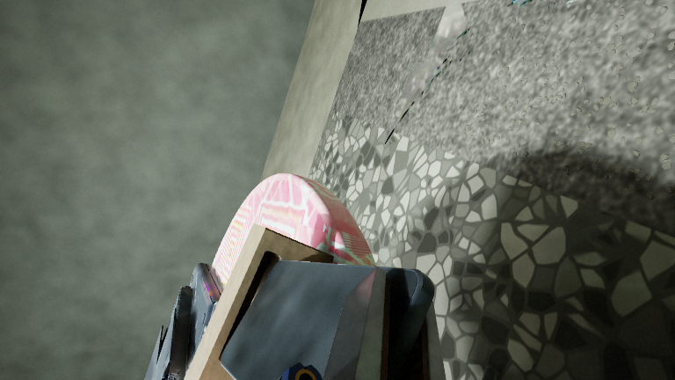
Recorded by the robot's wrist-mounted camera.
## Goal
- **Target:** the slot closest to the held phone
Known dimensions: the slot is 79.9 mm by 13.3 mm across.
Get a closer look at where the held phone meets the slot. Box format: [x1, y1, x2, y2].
[230, 120, 490, 380]
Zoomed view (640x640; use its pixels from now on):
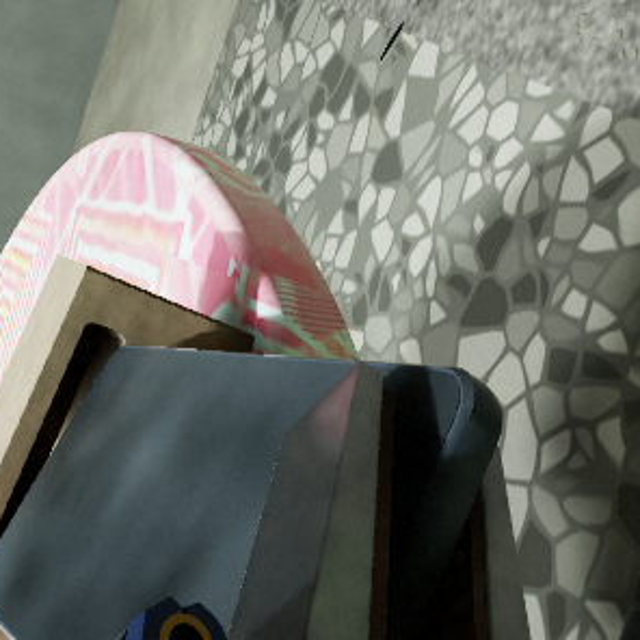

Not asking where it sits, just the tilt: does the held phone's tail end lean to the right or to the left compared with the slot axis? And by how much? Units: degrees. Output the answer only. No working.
4° right

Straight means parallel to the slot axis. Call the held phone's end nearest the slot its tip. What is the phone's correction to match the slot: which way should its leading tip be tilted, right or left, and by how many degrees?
Right, 4 degrees

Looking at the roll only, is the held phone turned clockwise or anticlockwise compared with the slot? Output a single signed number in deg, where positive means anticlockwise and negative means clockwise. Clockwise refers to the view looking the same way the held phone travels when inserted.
-11

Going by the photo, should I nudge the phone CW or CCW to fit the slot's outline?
Nudge it 11° CCW.

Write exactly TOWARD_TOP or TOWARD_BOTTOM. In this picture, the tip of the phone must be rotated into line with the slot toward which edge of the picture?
TOWARD_TOP

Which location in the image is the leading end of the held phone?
(57, 468)

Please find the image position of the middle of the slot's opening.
(50, 460)

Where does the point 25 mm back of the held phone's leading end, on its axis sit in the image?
(85, 481)

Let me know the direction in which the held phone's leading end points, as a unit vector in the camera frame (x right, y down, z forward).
[-0.47, 0.13, 0.88]

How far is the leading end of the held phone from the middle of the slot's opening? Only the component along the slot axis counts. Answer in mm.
8.3 mm

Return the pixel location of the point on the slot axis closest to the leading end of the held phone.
(57, 468)

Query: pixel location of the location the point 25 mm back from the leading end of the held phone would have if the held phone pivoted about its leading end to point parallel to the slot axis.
(79, 495)

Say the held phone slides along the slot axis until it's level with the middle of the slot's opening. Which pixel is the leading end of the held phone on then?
(50, 460)
